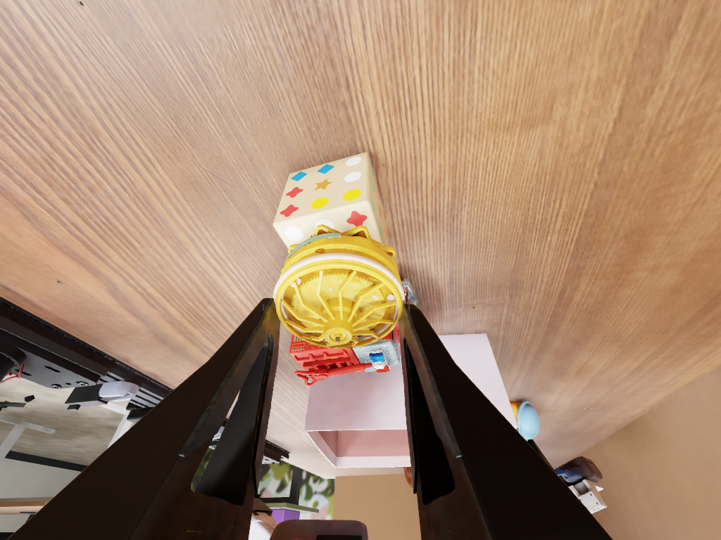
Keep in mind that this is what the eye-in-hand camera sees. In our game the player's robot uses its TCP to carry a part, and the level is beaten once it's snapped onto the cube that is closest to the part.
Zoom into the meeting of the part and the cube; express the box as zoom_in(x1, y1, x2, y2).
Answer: zoom_in(170, 40, 530, 400)
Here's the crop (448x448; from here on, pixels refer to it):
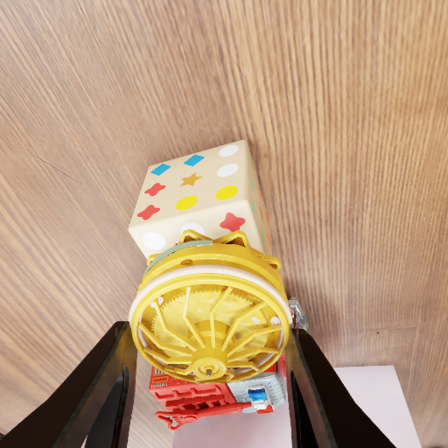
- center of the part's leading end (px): (214, 286)
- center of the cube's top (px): (207, 261)
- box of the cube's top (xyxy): [126, 200, 276, 307]
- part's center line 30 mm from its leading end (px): (210, 352)
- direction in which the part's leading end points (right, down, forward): [-0.01, -0.65, 0.76]
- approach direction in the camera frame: [0.00, -0.73, 0.68]
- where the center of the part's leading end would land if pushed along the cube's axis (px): (217, 242)
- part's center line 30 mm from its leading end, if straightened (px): (210, 358)
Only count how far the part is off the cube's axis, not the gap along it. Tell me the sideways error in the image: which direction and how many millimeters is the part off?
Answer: Right, 3.4 mm
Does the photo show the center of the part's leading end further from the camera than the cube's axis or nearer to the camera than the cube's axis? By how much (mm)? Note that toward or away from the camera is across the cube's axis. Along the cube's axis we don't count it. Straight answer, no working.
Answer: nearer, 11.1 mm
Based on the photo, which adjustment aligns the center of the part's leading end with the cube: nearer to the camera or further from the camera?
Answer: further
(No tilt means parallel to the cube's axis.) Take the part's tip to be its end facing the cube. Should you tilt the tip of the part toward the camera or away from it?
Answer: toward
